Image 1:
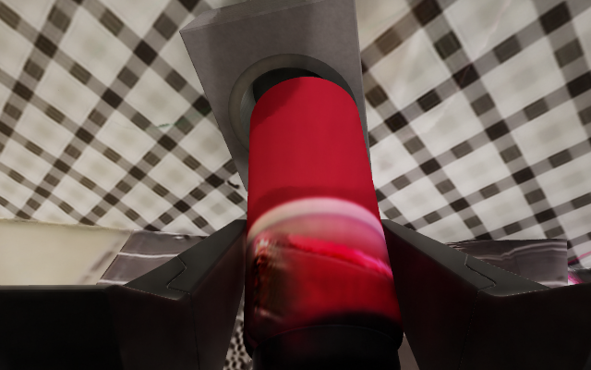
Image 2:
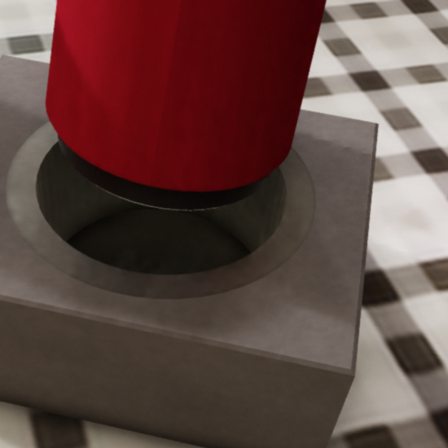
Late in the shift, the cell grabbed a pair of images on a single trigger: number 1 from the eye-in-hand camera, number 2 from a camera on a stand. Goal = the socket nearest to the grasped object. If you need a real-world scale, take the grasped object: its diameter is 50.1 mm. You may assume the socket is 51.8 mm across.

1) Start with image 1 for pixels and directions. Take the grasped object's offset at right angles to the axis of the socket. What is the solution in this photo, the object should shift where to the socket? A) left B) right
A
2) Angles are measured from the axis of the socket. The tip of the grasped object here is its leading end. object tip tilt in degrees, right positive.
-8.0
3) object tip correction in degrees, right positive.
8.0
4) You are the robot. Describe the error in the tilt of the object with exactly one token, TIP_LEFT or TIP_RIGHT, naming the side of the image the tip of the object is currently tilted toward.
TIP_LEFT
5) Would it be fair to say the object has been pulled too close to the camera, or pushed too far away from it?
pulled
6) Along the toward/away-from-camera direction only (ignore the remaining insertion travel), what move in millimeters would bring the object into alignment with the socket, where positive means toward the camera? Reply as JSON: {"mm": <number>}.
{"mm": -4}
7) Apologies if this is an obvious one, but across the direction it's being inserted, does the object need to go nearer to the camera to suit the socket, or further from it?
further
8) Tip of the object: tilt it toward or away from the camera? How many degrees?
Away, 1.7°
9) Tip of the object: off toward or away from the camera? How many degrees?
Toward, 1.7°
